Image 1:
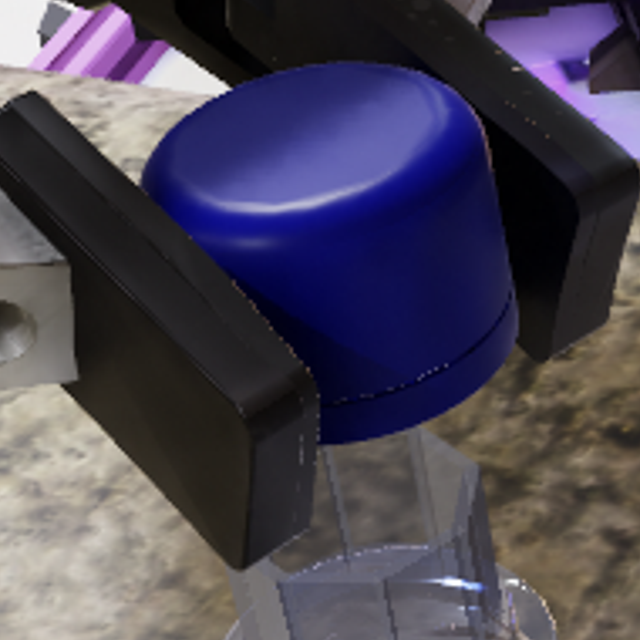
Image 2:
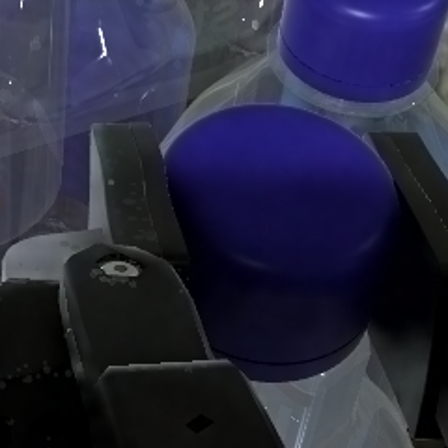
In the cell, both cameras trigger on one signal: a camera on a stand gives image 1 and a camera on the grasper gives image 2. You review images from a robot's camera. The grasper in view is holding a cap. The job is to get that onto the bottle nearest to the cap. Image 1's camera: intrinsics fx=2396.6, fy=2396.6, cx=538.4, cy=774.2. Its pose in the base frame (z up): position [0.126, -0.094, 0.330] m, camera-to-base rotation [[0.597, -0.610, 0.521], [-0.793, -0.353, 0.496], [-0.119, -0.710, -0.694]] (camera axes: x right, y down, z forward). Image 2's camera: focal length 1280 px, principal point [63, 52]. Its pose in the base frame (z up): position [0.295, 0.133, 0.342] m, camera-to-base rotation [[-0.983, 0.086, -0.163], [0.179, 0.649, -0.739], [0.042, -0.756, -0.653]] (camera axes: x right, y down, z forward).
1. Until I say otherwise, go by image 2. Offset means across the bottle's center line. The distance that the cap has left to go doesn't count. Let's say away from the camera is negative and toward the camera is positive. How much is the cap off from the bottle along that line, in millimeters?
+5.3 mm

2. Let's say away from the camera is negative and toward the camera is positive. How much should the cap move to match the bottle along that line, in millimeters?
-5.3 mm

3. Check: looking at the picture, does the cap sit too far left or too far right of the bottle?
Too far left

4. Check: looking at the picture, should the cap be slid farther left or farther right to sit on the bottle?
Farther right

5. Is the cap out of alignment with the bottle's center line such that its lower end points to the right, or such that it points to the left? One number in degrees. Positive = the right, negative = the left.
-1
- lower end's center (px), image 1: [353, 346]
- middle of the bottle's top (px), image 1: [348, 501]
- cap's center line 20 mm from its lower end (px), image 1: [304, 140]
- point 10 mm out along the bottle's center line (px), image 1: [328, 408]
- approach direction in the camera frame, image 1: [0.12, 0.71, 0.69]
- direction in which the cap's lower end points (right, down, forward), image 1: [0.15, 0.71, 0.68]
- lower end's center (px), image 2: [255, 285]
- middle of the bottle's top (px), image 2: [285, 318]
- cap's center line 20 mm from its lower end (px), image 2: [282, 180]
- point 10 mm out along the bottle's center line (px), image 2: [297, 271]
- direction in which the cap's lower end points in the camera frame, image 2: [-0.06, 0.74, 0.67]
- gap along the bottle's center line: 11.4 mm
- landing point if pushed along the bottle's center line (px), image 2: [243, 339]
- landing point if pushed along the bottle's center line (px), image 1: [375, 452]
